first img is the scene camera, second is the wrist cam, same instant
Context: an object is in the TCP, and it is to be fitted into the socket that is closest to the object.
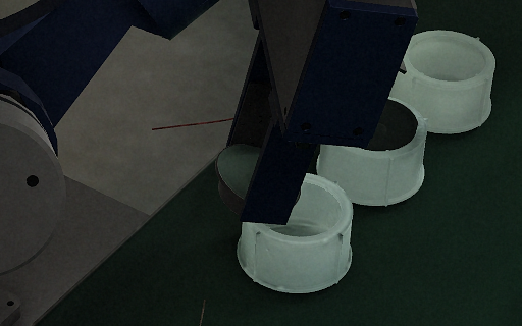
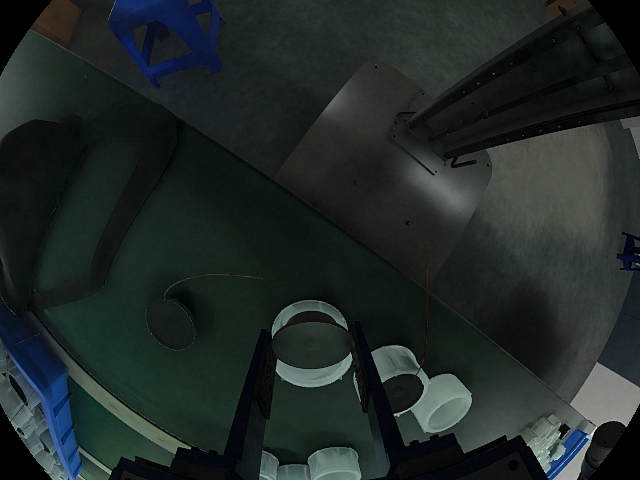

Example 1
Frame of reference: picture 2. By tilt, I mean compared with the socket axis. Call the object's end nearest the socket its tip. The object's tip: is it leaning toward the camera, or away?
toward
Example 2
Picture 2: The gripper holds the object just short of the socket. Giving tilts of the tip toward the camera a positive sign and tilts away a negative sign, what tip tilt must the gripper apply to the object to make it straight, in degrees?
-21°
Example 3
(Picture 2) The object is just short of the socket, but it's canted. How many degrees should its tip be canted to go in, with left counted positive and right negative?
+3°
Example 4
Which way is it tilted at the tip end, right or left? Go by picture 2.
right
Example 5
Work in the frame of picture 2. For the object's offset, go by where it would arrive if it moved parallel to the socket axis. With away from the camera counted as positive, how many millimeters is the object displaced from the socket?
-30 mm
